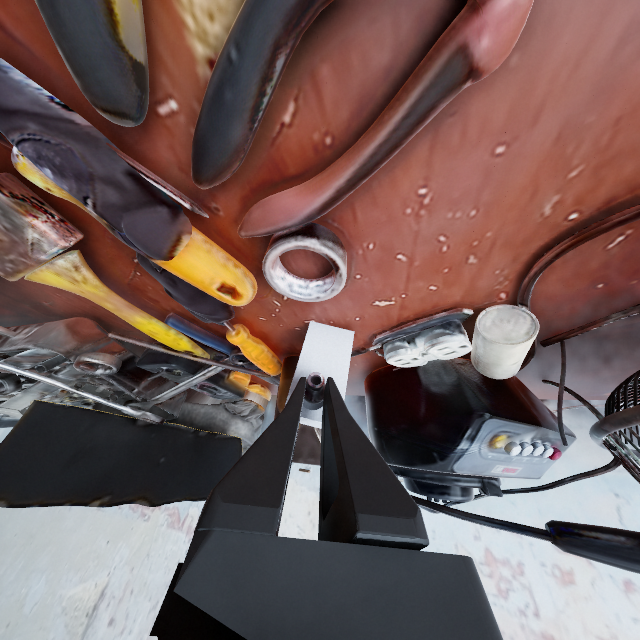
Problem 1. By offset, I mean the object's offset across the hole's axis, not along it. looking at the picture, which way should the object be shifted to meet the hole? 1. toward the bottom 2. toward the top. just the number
1

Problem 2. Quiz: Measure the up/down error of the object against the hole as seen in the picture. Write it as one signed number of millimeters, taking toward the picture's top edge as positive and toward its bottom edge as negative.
+1.7 mm

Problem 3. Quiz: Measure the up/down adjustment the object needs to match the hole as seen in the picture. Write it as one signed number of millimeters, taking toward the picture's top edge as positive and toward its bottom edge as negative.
-1.7 mm
